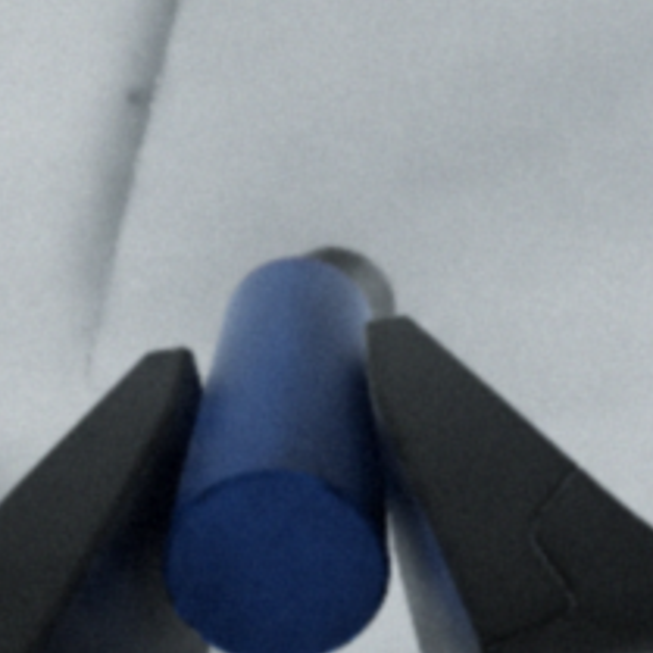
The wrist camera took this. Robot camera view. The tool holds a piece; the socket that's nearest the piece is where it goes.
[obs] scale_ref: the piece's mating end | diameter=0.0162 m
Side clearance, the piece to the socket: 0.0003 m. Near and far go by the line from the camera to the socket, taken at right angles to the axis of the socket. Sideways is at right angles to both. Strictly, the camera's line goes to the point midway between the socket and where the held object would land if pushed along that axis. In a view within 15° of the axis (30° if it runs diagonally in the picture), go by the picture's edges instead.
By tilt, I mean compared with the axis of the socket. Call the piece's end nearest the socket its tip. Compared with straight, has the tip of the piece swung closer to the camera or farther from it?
farther
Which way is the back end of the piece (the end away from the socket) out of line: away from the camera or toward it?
Toward it
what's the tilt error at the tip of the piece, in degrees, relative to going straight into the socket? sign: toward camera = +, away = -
-4°
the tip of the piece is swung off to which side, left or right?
left
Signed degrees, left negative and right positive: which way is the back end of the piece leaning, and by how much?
+8°
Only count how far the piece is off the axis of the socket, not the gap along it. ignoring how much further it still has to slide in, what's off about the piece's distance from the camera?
it's too close
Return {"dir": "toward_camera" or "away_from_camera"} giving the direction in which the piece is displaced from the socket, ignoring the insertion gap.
{"dir": "toward_camera"}
